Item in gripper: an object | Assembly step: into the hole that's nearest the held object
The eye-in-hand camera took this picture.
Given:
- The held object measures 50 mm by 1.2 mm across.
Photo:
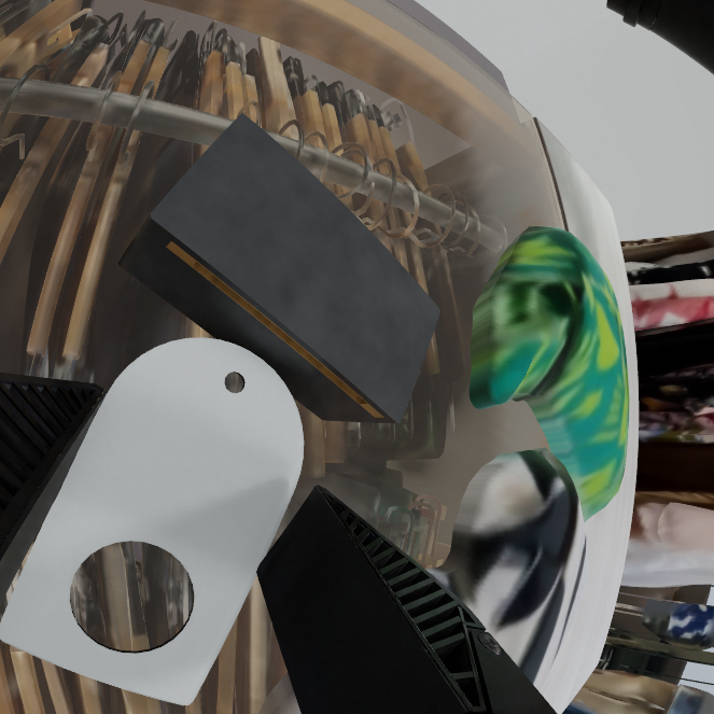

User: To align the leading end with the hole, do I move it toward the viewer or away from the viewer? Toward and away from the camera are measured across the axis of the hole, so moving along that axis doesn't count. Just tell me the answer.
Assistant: toward

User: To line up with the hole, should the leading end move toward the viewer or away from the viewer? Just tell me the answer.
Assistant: toward

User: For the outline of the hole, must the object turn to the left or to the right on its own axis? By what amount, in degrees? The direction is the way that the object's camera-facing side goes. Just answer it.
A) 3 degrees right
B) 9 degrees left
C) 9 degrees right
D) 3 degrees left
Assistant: C

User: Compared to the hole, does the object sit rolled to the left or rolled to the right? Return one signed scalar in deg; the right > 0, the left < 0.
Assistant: -9

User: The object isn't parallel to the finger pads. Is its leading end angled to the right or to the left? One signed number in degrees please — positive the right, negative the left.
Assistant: 1

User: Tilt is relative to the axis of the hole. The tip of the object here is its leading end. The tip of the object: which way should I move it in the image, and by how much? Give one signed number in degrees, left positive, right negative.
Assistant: -5°

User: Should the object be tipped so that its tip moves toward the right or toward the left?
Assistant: Its tip should move toward the right.

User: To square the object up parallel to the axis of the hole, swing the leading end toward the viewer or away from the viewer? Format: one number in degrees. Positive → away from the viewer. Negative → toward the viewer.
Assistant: 1

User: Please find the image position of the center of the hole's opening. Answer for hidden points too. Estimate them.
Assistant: (288, 340)

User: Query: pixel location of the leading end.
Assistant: (248, 351)

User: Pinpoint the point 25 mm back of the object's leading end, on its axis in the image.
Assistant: (205, 445)

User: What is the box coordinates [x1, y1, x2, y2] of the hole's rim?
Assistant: [191, 261, 367, 403]

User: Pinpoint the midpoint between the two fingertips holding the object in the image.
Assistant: (186, 485)

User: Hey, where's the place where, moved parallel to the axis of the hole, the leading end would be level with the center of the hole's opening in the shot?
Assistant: (251, 346)

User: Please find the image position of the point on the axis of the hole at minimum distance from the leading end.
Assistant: (285, 346)

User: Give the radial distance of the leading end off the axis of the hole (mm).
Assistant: 15.2
